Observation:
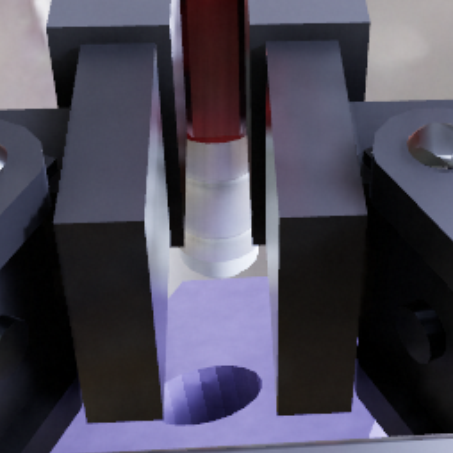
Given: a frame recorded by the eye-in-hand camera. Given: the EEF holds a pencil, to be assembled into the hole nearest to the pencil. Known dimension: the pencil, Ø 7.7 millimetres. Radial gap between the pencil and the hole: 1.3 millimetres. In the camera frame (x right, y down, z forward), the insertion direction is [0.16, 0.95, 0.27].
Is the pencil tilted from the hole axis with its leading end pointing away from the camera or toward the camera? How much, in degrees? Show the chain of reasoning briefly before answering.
If it were straight, the pencil would be seen about 69° from end-on
It's seen about 46° from end-on
Its tail end leans 69 - 46 = 23° toward the camera, so its leading end points away from the camera
So: away, 23 degrees
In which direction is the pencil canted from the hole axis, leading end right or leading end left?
left
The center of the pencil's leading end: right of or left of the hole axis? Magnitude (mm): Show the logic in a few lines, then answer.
Leading end at [219, 257], hole at [204, 394]
Gap along the axis ≈ 12.4 mm
Pushed straight in, it lands at [245, 385]
Its miss has a component of 41.3 px right
Scale that way ≈ 11.35 px/mm
Offset = 41.3 / 11.35 = 3.6 mm
So: right, 3.6 mm
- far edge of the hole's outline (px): [200, 368]
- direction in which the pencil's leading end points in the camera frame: [-0.03, 0.79, 0.61]
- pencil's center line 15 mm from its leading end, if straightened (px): [185, 89]
